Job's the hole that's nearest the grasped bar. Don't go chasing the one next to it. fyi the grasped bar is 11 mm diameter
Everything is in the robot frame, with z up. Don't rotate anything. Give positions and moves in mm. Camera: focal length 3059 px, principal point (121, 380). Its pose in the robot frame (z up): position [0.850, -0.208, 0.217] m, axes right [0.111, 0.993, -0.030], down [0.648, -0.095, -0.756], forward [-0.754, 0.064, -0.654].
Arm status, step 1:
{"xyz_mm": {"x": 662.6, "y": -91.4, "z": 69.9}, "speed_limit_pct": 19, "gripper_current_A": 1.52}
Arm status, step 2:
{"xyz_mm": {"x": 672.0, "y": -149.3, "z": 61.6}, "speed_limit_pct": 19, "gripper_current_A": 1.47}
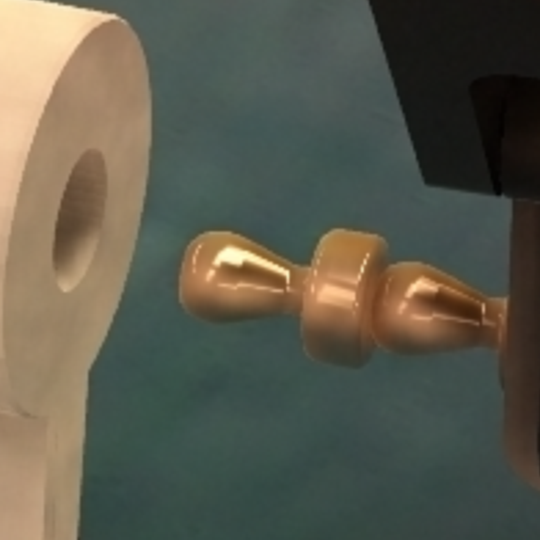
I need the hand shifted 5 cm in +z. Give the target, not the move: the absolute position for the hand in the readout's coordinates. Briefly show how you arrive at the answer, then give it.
Now at {"x": 672.0, "y": -149.3, "z": 61.6}
Move by {"x": 0.0, "y": 0.0, "z": 50.0}
x: 672.0 + 0.0 = 672.0
y: -149.3 + 0.0 = -149.3
z: 61.6 + 50.0 = 111.6
Answer: {"x": 672.0, "y": -149.3, "z": 111.6}

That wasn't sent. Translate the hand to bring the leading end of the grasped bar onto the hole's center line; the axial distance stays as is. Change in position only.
{"x": -1.3, "y": 0.7, "z": 1.9}
